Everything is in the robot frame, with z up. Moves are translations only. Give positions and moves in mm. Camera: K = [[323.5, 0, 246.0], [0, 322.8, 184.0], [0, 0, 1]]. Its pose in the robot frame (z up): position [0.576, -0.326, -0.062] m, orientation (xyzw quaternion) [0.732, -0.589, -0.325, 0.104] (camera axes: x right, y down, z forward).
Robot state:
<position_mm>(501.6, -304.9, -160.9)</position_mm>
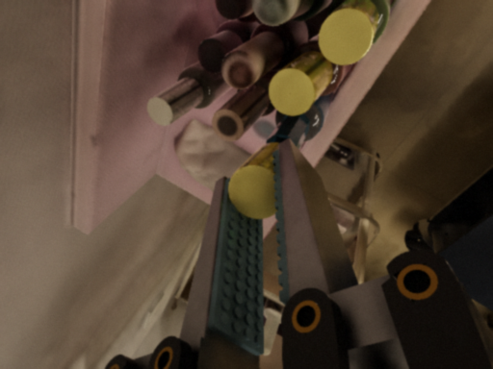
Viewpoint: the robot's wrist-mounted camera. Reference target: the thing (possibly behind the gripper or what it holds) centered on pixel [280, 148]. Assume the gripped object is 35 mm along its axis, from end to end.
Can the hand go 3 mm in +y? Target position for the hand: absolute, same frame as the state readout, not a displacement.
(501.6, -301.9, -160.9)

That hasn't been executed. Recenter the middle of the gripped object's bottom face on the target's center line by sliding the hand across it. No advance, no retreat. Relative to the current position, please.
(-1.2, 2.2, 0.0)
